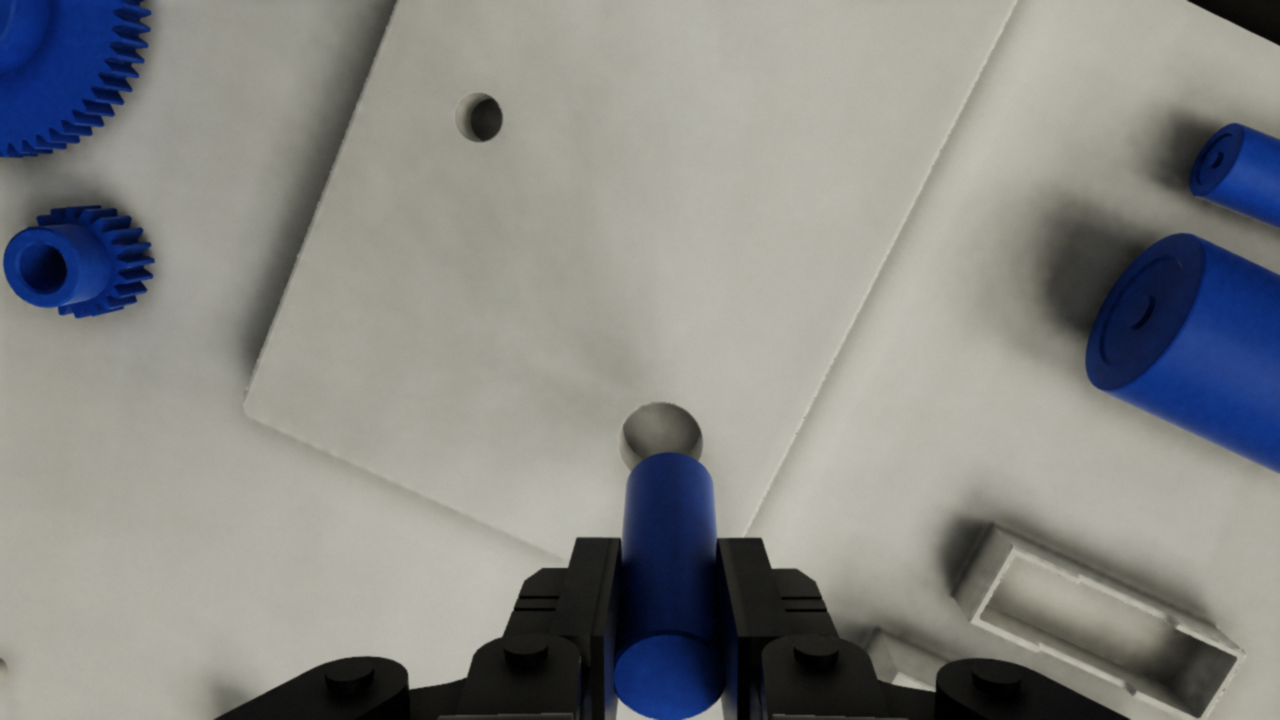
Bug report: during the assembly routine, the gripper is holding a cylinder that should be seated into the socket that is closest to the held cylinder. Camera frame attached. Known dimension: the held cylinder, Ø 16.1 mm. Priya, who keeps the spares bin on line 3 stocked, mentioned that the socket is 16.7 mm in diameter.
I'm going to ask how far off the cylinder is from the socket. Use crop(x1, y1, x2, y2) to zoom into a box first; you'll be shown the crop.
crop(430, 270, 880, 720)
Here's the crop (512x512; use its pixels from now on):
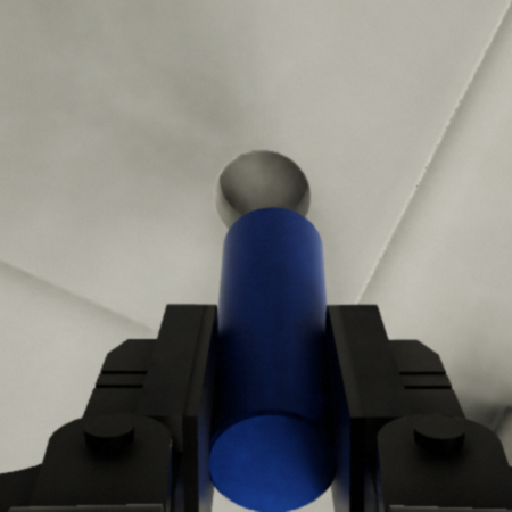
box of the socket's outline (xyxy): [214, 150, 309, 242]
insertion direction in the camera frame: [0.04, -0.18, 0.98]
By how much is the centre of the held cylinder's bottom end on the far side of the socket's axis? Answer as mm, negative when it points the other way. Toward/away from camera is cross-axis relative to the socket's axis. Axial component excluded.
+3
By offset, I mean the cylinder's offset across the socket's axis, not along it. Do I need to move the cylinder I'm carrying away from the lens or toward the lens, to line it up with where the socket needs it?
I need to move it toward the lens.
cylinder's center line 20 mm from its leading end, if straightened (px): [270, 293]
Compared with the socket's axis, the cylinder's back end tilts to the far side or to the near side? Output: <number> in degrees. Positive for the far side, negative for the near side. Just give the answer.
+14
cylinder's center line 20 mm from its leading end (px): [272, 322]
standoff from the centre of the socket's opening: 19 mm
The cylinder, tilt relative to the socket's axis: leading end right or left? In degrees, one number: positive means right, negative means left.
-1
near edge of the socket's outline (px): [265, 150]
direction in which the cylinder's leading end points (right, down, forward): [0.03, -0.41, 0.91]
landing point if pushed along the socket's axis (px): [274, 215]
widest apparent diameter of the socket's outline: 95 px
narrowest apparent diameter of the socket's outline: 90 px
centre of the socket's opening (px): [262, 196]
